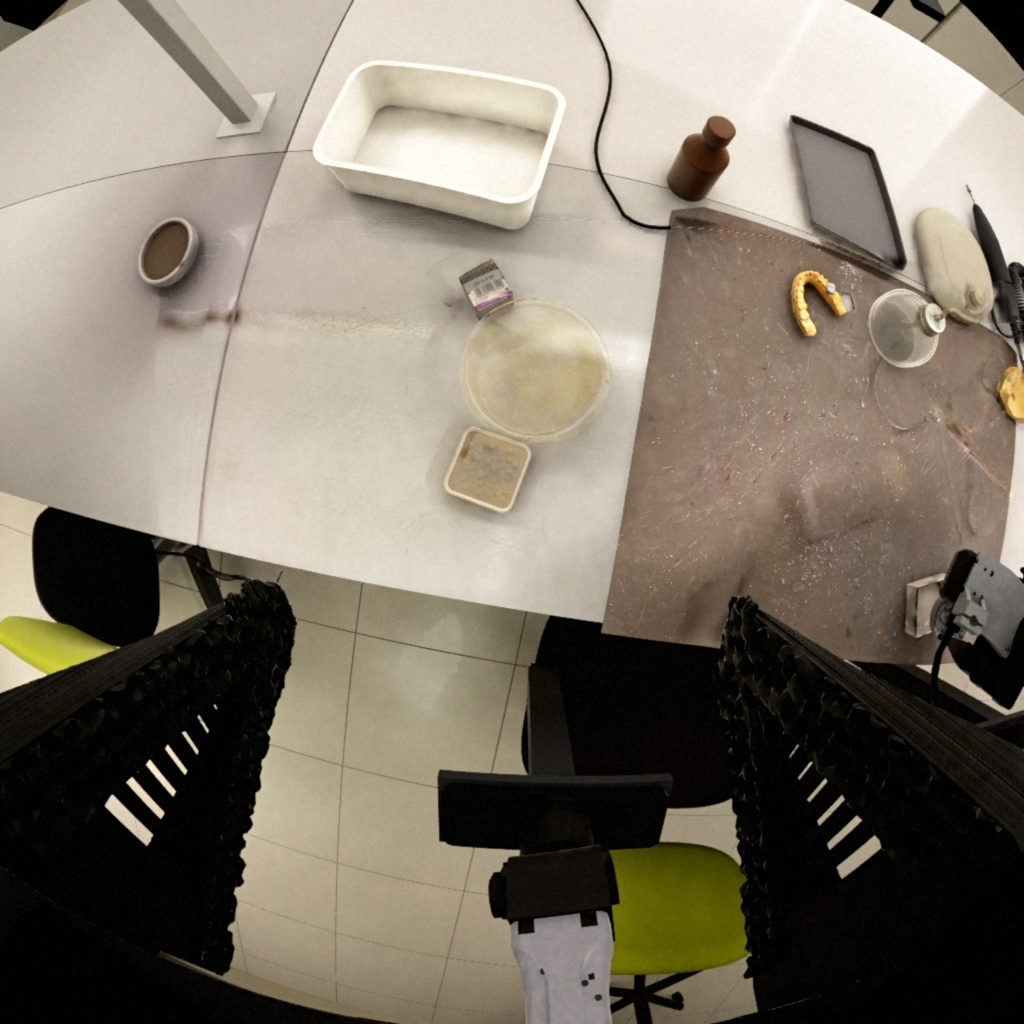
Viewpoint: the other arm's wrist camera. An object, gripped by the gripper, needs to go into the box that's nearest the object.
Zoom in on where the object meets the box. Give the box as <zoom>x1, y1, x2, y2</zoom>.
<zoom>860, 530, 1000, 670</zoom>
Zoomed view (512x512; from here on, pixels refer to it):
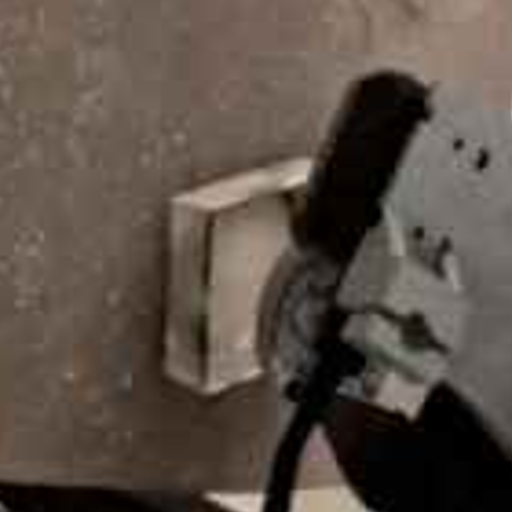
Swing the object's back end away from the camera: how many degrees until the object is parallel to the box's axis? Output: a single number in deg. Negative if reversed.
13
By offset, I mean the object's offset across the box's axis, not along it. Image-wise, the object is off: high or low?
Low
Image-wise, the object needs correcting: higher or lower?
Higher
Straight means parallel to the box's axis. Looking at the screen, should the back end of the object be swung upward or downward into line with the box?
downward
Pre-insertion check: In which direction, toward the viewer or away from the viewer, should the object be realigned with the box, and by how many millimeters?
Toward the viewer, 2.7 mm
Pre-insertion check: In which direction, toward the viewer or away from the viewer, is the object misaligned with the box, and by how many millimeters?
Away from the viewer, 2.7 mm
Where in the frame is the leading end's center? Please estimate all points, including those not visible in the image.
(322, 315)
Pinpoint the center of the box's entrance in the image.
(273, 280)
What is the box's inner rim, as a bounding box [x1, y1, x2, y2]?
[205, 171, 336, 391]
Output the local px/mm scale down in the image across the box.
3.7
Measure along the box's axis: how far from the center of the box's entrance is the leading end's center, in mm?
20.4 mm
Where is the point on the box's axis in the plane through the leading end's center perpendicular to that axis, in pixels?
(322, 299)
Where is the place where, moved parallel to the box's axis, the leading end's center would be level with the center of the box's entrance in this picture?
(274, 296)
